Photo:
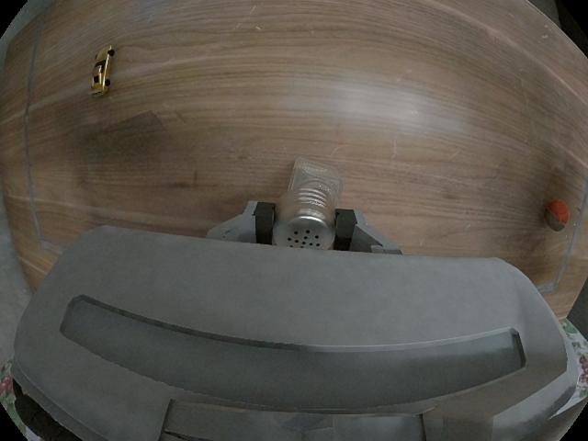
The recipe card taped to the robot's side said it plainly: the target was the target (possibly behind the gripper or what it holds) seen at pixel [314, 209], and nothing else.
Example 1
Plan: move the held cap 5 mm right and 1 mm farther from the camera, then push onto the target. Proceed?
No. Swing the held cap's tail end 22° closer to the camera, pivoting on its leading end. Then make that move, and push it straight on.
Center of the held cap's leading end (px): (304, 212)
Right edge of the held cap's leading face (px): (334, 212)
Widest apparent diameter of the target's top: 51 px
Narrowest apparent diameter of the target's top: 49 px
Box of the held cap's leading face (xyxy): [275, 187, 334, 234]
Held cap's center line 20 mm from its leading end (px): (303, 239)
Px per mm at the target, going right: 1.7
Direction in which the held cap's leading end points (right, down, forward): [0.06, -0.66, 0.75]
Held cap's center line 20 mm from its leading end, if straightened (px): (304, 225)
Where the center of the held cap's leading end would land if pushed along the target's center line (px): (305, 208)
